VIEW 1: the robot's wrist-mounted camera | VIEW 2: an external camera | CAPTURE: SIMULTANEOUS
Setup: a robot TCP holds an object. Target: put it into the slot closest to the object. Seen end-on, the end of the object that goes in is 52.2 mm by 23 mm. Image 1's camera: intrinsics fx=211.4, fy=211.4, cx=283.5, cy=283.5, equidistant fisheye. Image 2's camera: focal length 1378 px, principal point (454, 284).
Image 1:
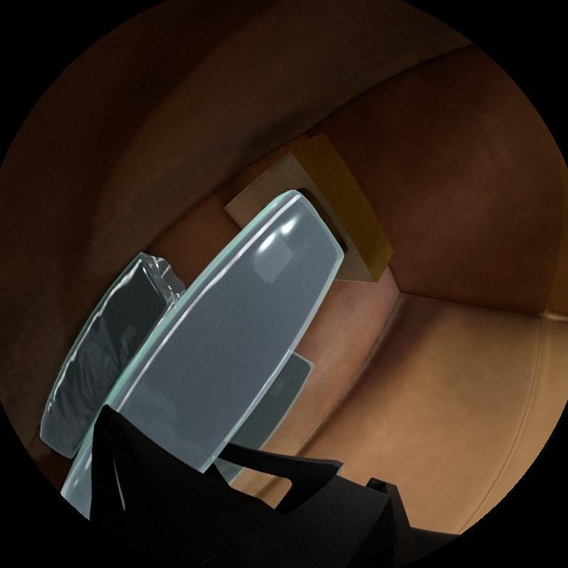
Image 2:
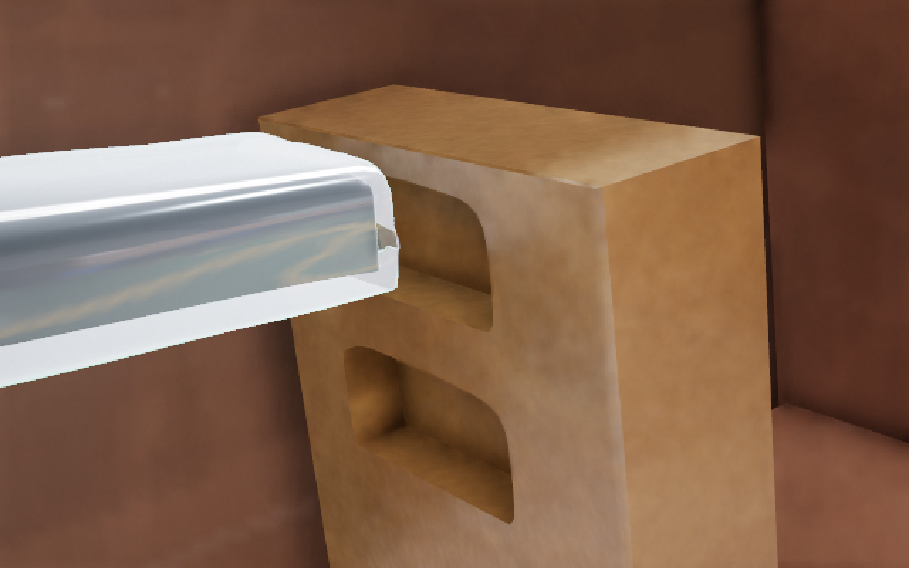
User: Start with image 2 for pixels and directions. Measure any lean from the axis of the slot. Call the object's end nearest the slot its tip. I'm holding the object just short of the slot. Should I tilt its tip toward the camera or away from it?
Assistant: Toward the camera.
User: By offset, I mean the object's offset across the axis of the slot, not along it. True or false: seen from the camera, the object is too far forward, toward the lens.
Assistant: False
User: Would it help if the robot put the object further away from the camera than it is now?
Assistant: No
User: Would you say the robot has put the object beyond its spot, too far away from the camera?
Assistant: Yes
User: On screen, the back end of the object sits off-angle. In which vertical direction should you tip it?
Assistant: Down
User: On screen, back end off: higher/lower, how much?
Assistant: Higher, 3°
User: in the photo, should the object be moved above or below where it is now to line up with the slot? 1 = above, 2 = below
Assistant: 2
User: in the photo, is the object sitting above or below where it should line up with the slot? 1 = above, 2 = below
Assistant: 1
